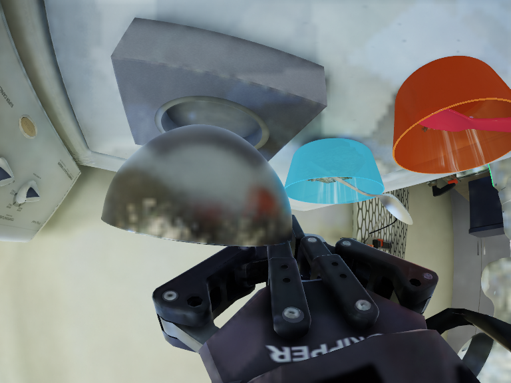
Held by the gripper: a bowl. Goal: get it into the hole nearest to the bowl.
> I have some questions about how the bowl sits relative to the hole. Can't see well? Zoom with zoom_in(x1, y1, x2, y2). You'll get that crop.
zoom_in(30, 20, 330, 320)
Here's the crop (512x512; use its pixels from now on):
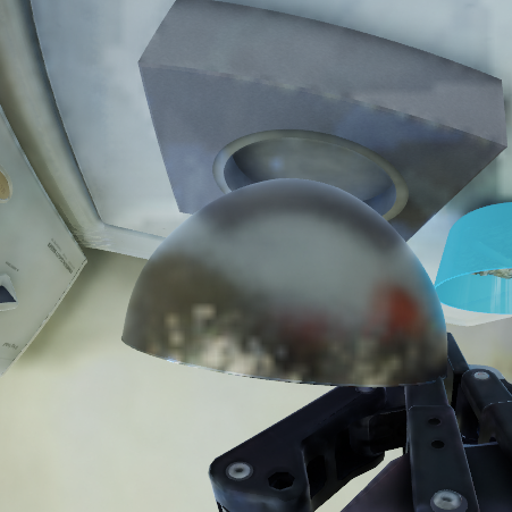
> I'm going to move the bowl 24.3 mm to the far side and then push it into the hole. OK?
No. Swing the bowl's rear end 12° to the near side, pivoting on its leading end. Then make that move, and push it straight in.
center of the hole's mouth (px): (308, 189)
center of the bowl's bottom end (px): (307, 192)
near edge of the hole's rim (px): (318, 140)
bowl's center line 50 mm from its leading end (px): (288, 320)
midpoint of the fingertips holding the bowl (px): (429, 353)
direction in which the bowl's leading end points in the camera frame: [0.13, -0.99, 0.07]
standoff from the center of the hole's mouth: 14.6 mm
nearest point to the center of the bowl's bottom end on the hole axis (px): (303, 218)
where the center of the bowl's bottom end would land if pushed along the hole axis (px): (313, 162)
